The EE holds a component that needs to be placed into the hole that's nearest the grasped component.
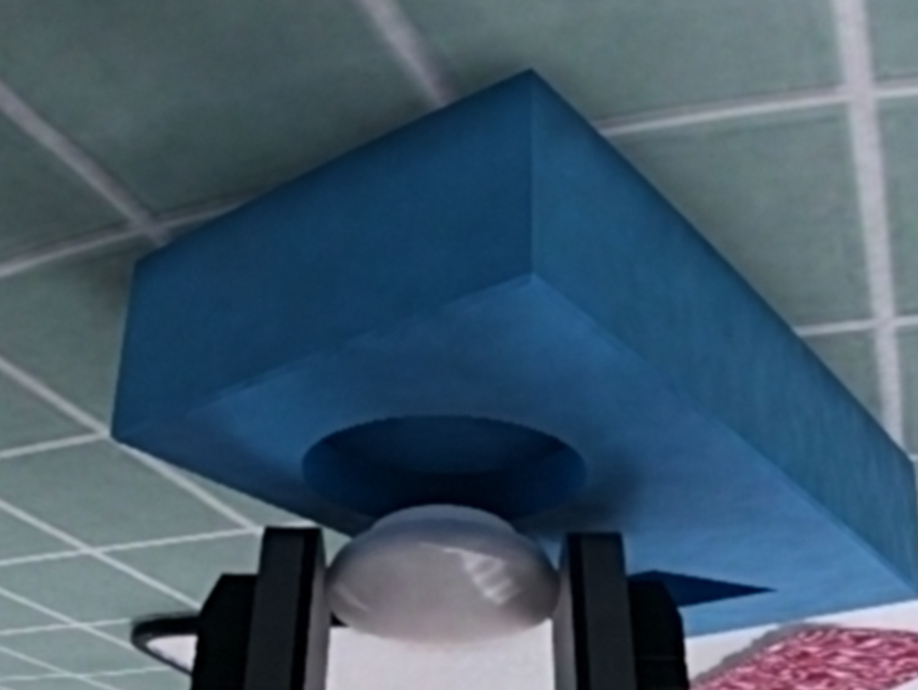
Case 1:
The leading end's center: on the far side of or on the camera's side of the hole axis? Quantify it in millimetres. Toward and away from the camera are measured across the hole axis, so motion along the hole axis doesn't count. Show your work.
Leading end at (442, 543), hole at (443, 475)
Gap along the axis ≈ 2.4 mm
Pushed straight in, it lands at (442, 525)
Its miss has a component of 49.4 px away from the camera
Scale that way ≈ 2.98 px/mm
Offset = 49.4 / 2.98 = 16.6 mm
=> Far side, 16.6 mm
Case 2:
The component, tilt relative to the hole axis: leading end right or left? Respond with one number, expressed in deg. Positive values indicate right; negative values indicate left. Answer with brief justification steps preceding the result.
Leading end at (442, 543)
10 mm back along its center line: (441, 614)
If it were straight, that would be at (440, 619)
The difference has a component of 0.5 px right
At about 8.09 px/mm, that's 0.5 / 8.09 = 0.1 mm
Its tail end leans asin(0.1 / 10) = 1° that way, so its leading end points left
=> -1
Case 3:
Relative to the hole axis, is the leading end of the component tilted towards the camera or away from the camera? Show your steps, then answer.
If it were straight, the component would be seen about 71° from end-on
It's seen about 62° from end-on
Its tail end leans 71 - 62 = 9° towards the camera, so its leading end points away from the camera
=> Away
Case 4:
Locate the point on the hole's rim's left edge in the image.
(301, 473)
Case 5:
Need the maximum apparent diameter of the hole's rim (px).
287 px
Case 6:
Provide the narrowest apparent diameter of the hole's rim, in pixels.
109 px
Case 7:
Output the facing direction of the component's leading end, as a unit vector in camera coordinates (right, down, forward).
[-0.01, -0.91, 0.42]
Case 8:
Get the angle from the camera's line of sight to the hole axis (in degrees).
68 degrees
